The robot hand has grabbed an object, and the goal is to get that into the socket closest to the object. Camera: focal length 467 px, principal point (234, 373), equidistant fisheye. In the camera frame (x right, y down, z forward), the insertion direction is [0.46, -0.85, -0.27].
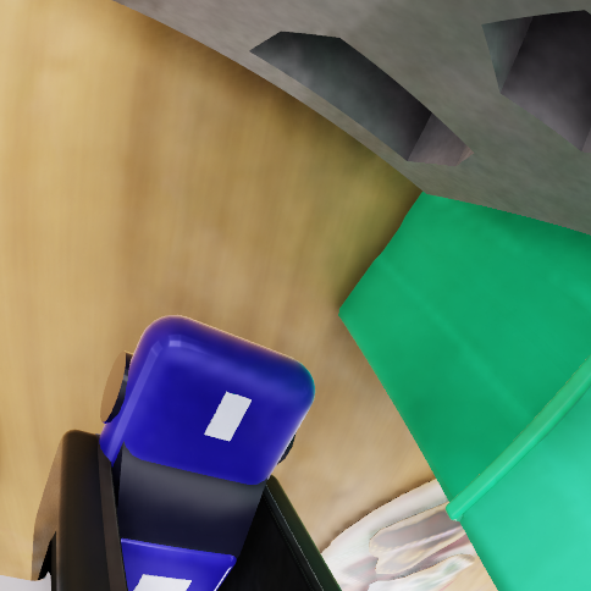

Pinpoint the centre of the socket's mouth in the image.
(370, 102)
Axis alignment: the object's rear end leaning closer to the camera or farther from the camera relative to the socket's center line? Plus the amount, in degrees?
0.7° farther
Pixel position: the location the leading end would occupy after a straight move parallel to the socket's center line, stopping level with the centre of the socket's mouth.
(370, 111)
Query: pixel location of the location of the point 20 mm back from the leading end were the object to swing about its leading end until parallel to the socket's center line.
(182, 461)
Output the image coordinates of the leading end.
(246, 341)
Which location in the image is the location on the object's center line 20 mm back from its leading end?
(185, 462)
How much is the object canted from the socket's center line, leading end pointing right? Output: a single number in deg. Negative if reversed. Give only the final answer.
-1.2
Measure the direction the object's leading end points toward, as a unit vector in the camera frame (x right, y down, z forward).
[0.44, -0.85, -0.28]
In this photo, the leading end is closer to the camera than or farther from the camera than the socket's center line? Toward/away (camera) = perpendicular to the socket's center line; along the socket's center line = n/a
Farther
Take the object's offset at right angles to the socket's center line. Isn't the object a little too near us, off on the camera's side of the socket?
No
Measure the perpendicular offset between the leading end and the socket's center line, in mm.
2.9
